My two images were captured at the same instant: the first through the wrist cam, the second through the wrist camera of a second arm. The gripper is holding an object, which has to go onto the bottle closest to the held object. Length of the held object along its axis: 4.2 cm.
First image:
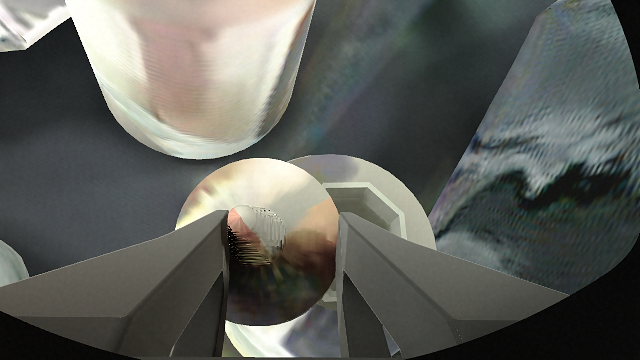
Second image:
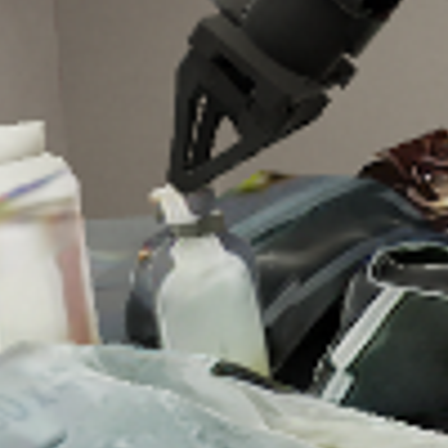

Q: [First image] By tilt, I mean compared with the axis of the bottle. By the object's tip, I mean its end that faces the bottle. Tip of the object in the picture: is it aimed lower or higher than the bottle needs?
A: higher
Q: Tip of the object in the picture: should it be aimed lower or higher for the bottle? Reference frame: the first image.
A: lower
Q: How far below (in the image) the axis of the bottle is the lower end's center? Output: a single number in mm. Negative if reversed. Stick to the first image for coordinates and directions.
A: 4.0
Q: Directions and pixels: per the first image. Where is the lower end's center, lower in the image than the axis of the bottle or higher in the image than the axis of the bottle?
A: Lower
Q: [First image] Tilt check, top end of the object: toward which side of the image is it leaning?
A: Left
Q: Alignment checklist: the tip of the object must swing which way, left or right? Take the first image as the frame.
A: left
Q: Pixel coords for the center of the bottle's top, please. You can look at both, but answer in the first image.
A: (350, 237)
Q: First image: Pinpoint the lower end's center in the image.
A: (264, 246)
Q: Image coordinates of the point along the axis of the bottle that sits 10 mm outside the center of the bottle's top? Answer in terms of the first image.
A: (359, 229)
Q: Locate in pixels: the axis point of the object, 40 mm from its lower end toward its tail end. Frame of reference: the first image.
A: (241, 218)
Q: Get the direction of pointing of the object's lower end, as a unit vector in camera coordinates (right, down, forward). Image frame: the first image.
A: [0.01, 0.23, 0.97]
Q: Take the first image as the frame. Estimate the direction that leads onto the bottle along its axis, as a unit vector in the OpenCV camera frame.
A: [-0.16, 0.29, 0.94]
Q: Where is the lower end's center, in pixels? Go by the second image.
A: (184, 213)
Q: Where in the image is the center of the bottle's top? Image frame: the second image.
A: (197, 214)
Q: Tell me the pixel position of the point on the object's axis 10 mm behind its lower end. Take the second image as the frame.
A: (182, 197)
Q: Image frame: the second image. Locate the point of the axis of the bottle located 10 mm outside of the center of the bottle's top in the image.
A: (195, 198)
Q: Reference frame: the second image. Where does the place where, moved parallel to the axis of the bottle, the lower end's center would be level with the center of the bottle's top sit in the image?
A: (185, 221)
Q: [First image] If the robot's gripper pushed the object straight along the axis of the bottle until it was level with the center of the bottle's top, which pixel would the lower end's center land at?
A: (262, 250)
